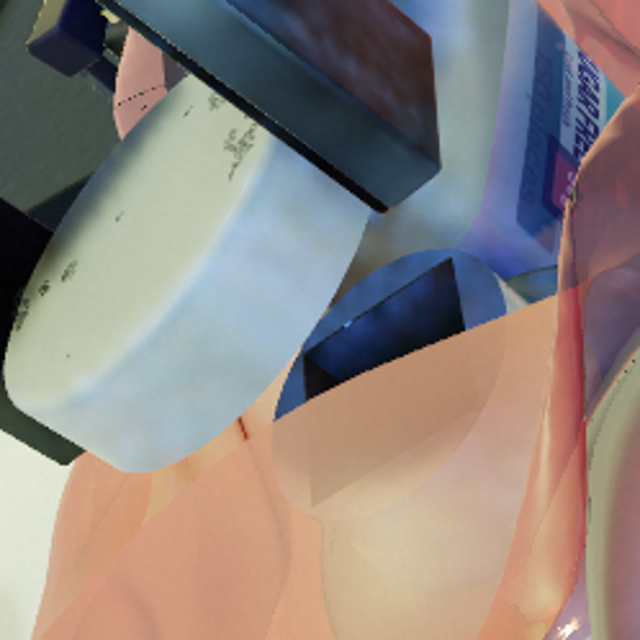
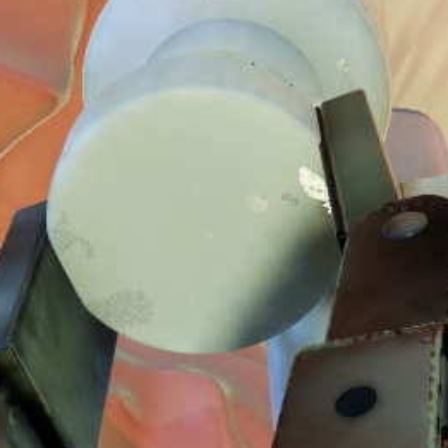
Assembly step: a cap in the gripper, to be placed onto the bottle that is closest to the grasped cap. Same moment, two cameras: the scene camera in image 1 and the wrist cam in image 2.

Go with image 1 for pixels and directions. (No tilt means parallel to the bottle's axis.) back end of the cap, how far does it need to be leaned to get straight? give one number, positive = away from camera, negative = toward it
-7°
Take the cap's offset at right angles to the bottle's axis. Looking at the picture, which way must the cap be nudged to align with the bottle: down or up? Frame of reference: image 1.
Up
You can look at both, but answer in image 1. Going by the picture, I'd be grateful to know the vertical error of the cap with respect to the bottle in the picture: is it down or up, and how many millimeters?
Down, 1.5 mm
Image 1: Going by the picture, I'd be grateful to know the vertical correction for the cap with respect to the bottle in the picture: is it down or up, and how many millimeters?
Up, 1.5 mm
